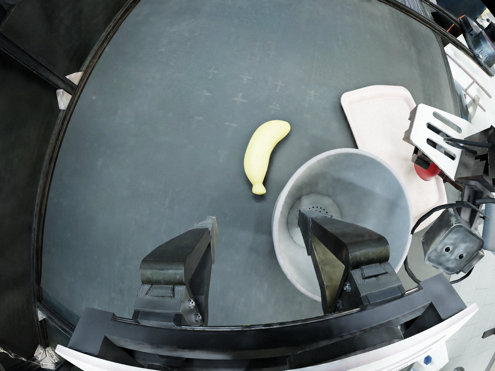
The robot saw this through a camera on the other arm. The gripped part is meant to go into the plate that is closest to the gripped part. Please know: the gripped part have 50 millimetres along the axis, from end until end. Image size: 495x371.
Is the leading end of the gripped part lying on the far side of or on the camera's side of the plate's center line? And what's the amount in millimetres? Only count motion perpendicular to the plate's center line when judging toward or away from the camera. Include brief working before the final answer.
Leading end at (424, 166), plate at (404, 153)
Gap along the axis ≈ 11.8 mm
Pushed straight in, it lands at (419, 168)
Its miss has a component of 9.7 px away from the camera
Scale that way ≈ 0.44 px/mm
Offset = 9.7 / 0.44 = 22.0 mm
=> 22.0 mm to the far side
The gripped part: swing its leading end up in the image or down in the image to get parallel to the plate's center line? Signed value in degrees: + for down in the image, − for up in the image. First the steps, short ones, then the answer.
Leading end at (424, 166)
10 mm back along its center line: (427, 164)
If it were straight, that would be at (428, 165)
The difference has a component of 1.2 px up in the image
At about 0.71 px/mm, that's 1.2 / 0.71 = 1.7 mm
Its rear end leans asin(1.7 / 10) = 10° that way, so its leading end points down in the image
=> -10
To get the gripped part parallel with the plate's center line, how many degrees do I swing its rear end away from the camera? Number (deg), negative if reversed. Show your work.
If it were straight, the gripped part would be seen about 47° from end-on
It's seen about 37° from end-on
Its rear end leans 47 - 37 = 10° towards the camera, so its leading end points away from the camera
=> 10
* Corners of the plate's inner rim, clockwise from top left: (342, 97), (407, 88), (447, 204), (387, 237)
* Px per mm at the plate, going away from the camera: 0.5
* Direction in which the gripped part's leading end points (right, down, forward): [0.25, 0.23, 0.94]
